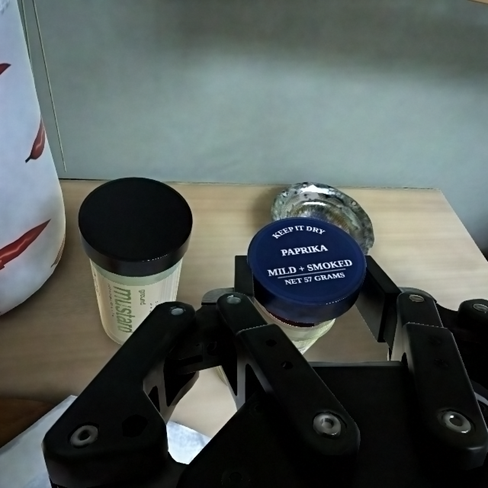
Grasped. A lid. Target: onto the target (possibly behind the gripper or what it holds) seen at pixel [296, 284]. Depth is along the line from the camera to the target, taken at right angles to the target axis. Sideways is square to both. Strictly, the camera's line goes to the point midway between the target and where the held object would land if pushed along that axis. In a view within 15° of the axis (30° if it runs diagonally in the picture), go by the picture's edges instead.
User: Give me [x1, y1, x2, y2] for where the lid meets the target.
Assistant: [220, 180, 400, 360]
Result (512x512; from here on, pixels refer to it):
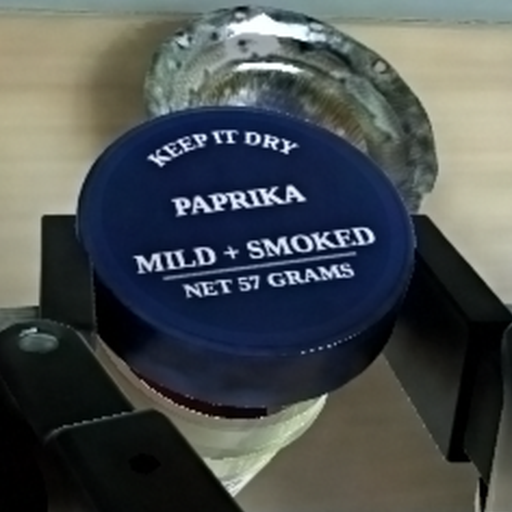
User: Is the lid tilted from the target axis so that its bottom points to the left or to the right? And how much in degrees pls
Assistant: 14° right
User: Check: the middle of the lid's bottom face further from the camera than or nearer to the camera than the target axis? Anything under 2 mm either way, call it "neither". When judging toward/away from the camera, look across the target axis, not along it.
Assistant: neither
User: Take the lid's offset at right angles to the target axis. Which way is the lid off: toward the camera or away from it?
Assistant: Away from the camera, 1 mm.
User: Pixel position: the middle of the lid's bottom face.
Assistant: x=234, y=268
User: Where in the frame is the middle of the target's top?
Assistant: x=217, y=298
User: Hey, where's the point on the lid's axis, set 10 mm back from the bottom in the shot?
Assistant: x=242, y=226
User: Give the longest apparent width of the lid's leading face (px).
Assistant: 329
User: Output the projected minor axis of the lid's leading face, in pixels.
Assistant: 248
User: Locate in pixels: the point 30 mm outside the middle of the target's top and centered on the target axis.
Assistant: x=288, y=192
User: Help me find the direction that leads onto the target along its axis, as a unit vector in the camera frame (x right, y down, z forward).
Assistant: [-0.22, 0.58, 0.78]
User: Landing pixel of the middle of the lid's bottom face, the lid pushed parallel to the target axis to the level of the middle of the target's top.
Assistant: x=217, y=293
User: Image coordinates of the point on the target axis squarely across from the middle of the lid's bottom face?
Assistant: x=233, y=273
